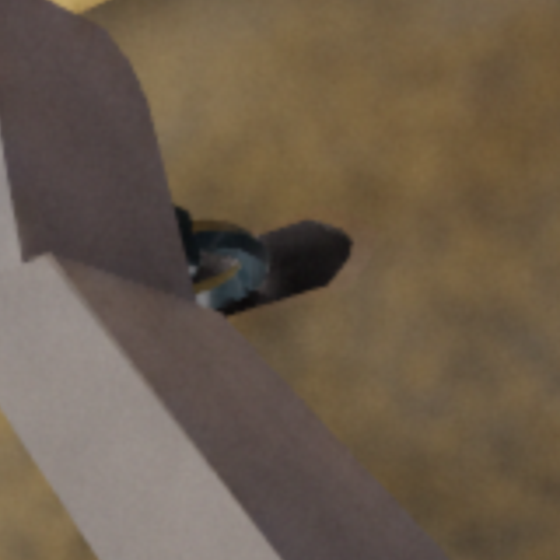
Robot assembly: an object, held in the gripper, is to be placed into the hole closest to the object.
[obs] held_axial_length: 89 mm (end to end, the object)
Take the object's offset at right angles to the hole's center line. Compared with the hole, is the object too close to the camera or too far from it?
Too close
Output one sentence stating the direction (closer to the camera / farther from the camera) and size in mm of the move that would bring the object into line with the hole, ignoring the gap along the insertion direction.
Move it 3 mm farther from the camera.
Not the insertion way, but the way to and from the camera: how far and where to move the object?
3 mm farther from the camera
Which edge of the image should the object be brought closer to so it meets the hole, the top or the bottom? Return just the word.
top
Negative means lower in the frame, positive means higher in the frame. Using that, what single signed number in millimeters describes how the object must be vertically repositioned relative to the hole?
+4 mm
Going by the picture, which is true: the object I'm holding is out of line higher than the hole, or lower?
lower
